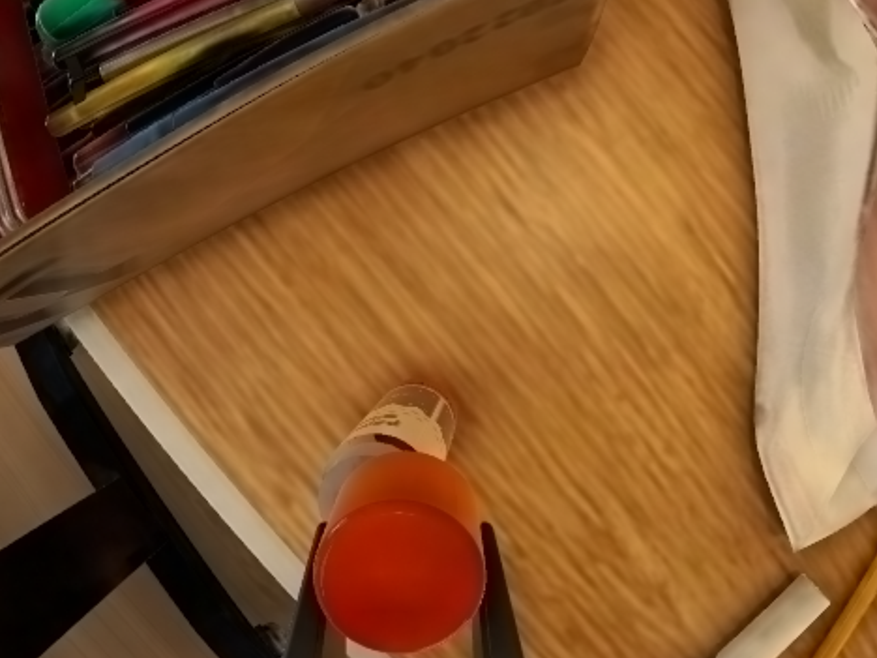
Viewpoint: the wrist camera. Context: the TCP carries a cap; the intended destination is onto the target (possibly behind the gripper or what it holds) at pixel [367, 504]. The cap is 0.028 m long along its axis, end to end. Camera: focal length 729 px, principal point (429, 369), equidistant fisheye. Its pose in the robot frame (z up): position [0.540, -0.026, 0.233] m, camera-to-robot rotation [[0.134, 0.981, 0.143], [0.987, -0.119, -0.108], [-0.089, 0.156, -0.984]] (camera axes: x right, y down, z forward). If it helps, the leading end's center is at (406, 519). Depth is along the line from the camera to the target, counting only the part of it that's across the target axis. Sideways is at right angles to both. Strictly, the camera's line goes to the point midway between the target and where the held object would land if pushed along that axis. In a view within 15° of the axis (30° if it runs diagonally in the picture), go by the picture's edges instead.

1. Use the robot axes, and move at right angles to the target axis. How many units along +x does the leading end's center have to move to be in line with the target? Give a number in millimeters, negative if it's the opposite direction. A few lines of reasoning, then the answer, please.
Move right ≈ -8.1 mm, along [0.50, 0.86, 0.00]
Move to the far side ≈ 7.3 mm, along [0.86, -0.50, 0.00]
x: -8.1 × 0.5 + 7.3 × 0.86 = 2.2 mm
Answer: +2.2

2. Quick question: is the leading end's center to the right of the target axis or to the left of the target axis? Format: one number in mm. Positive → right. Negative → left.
+8.1

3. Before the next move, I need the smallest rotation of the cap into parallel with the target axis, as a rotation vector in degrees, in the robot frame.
[5, -1, 0]

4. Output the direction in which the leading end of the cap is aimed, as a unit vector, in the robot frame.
[-0.02, -0.10, -1.00]

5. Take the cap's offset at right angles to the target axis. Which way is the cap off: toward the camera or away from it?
Toward the camera, 7.3 mm.

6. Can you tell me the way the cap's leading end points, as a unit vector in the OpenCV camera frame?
[-0.01, -0.17, 0.99]

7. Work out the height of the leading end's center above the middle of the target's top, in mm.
17.6 mm

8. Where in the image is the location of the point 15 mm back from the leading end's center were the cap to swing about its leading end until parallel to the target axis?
(395, 551)

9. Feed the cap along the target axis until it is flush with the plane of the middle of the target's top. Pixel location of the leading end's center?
(416, 489)

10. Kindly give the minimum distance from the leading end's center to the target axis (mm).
10.9 mm
